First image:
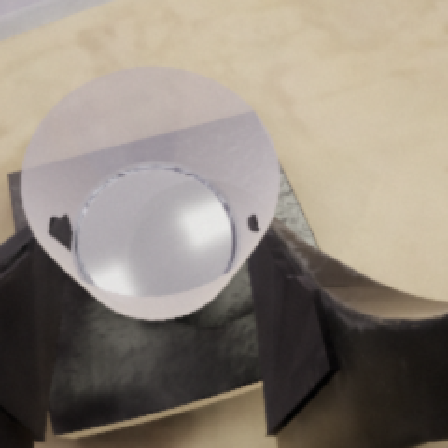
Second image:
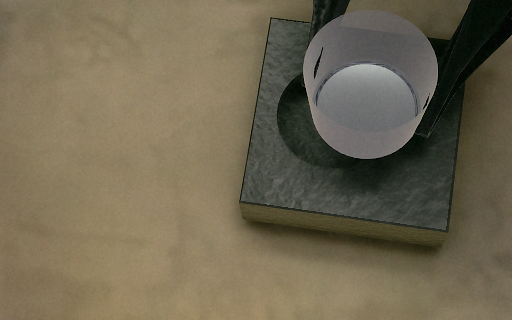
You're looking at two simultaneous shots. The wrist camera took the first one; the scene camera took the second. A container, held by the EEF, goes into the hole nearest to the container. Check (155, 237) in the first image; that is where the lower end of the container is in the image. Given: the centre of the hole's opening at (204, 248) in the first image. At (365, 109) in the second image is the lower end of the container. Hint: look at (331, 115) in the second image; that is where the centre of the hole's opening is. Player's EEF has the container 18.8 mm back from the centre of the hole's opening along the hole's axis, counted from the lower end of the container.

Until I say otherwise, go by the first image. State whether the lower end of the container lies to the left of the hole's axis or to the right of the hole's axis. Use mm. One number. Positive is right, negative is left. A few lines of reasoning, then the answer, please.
Lower end at (155, 237), hole at (204, 248)
Gap along the axis ≈ 18.8 mm
Pushed straight in, it lands at (158, 259)
Its miss has a component of 46.7 px left
Scale that way ≈ 2.89 px/mm
Offset = 46.7 / 2.89 = 16.2 mm
Answer: -16.2

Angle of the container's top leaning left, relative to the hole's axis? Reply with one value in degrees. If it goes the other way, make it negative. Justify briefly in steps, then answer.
Lower end at (155, 237)
30 mm back along its center line: (151, 196)
If it were straight, that would be at (149, 191)
The difference has a component of 2.3 px right
At about 3.86 px/mm, that's 2.3 / 3.86 = 0.6 mm
Its top leans asin(0.6 / 30) = 1° that way, so its lower end points left
Answer: -1

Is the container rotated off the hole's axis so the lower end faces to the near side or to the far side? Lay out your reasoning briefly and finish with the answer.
If it were straight, the container would be seen about 24° from end-on
It's seen about 21° from end-on
Its top leans 24 - 21 = 3° to the near side, so its lower end points to the far side
Answer: Far side

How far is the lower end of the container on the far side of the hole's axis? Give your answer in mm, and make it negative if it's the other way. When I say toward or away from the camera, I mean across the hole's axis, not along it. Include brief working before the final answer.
The first image: lower end at (155, 237), hole at (204, 248)
The second image: lower end at (365, 109), hole at (331, 115)
Let g be the gap along the axis, d the offset away from the first image's camera, and s the offset to the right in the first image
s ≈ -16.2 mm
In the first image it looks 1.9 mm out along the axis: 0.38 g + 0.92 d + 0.11 s = 1.9
In the second image it looks 4.0 mm out along the axis: 0.34 g - 0.88 d + 0.34 s = 4.0
Solving: g = 18.5 mm, d = -3.6 mm
Answer: -3.6
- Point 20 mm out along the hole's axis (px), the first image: (207, 224)
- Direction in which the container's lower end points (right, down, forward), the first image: [0.03, 0.53, 0.85]
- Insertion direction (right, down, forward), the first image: [0.05, 0.57, 0.82]
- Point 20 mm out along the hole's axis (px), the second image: (332, 101)
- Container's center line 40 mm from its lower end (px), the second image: (369, 74)
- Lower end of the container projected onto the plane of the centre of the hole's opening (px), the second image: (364, 121)
